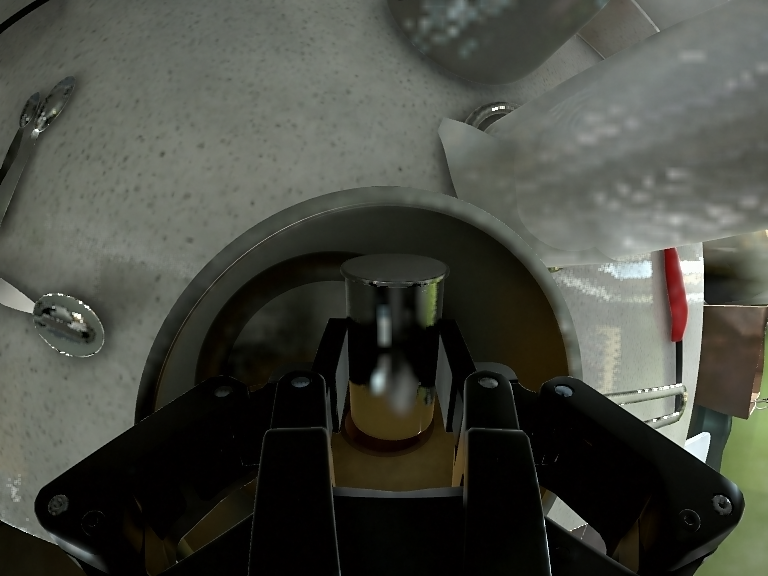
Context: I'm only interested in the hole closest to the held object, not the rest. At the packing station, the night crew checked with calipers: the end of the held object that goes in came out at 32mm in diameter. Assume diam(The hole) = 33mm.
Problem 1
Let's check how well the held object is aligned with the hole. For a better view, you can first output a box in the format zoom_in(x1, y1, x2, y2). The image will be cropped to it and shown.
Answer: zoom_in(250, 210, 550, 510)
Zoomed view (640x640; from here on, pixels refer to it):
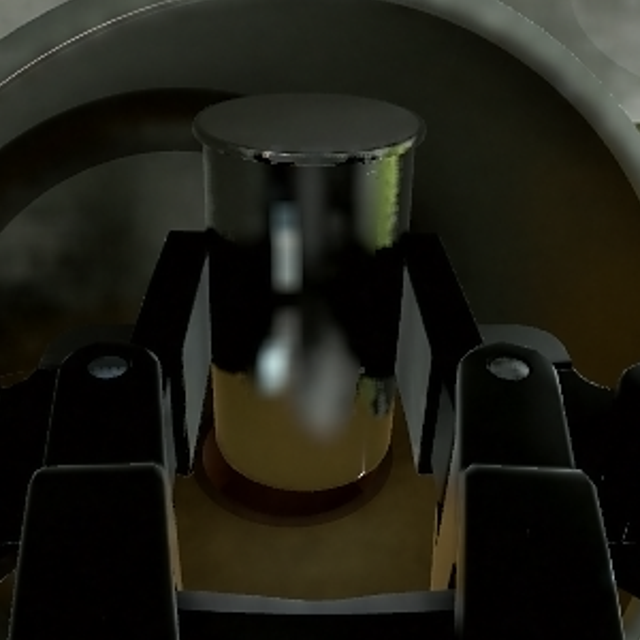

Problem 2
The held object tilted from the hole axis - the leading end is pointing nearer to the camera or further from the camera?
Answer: Nearer

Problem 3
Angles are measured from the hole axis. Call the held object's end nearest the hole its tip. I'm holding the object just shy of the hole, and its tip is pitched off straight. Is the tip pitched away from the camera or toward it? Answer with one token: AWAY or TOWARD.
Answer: TOWARD

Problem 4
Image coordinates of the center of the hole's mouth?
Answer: (291, 450)

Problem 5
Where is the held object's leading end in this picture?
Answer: (303, 435)

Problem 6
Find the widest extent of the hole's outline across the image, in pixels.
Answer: 177 px

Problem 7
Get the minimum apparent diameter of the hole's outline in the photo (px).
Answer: 122 px

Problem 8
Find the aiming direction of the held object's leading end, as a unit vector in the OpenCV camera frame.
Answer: [-0.01, 0.95, 0.32]

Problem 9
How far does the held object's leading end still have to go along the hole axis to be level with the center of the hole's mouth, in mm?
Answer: 3.5 mm

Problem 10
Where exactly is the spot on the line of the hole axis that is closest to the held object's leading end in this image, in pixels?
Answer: (291, 437)

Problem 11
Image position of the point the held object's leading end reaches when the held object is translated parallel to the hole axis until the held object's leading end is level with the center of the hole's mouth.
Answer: (302, 449)
